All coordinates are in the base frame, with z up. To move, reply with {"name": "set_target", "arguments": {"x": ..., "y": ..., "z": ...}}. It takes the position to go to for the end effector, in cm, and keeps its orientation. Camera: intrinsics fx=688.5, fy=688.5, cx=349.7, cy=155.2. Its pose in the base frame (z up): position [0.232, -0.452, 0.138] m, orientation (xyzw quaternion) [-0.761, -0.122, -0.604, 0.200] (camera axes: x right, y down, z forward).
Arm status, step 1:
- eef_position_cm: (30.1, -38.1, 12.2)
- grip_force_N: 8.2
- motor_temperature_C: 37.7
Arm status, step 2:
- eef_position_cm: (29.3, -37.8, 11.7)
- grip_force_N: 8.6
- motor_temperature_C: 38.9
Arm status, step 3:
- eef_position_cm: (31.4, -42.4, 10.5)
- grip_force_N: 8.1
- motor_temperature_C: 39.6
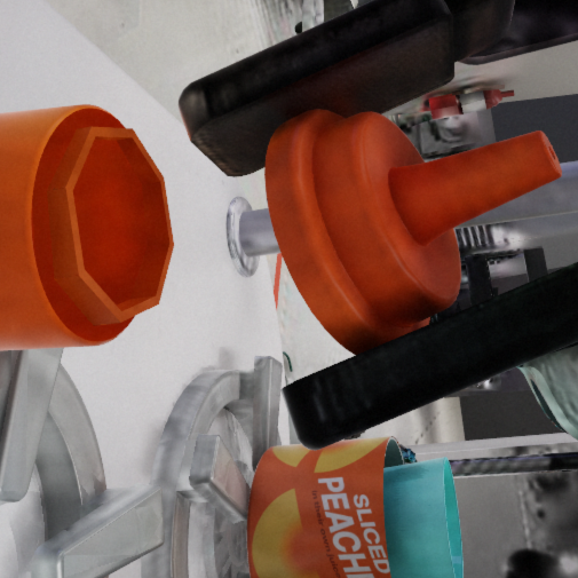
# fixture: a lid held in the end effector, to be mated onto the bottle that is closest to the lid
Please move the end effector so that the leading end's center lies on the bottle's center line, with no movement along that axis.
{"name": "set_target", "arguments": {"x": 31.1, "y": -41.8, "z": 10.5}}
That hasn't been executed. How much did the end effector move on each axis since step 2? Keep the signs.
(2.1, -4.6, -1.2)
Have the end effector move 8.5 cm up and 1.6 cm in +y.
{"name": "set_target", "arguments": {"x": 31.4, "y": -40.8, "z": 19.0}}
